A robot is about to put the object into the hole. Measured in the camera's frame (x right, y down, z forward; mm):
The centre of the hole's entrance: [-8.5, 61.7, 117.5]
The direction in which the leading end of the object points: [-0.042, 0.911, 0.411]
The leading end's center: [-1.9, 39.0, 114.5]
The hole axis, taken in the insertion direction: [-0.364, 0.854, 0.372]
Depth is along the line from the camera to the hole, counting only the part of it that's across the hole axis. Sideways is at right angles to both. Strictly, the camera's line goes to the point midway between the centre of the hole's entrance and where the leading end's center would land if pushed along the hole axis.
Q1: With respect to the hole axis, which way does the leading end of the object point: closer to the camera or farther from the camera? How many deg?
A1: 7° farther
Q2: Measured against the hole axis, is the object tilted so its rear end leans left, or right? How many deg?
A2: 18° left
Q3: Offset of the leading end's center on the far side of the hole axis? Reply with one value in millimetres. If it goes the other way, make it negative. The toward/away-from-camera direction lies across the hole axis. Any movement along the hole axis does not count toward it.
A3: 5.3
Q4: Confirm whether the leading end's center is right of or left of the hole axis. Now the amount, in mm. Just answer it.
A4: 3.8 mm left
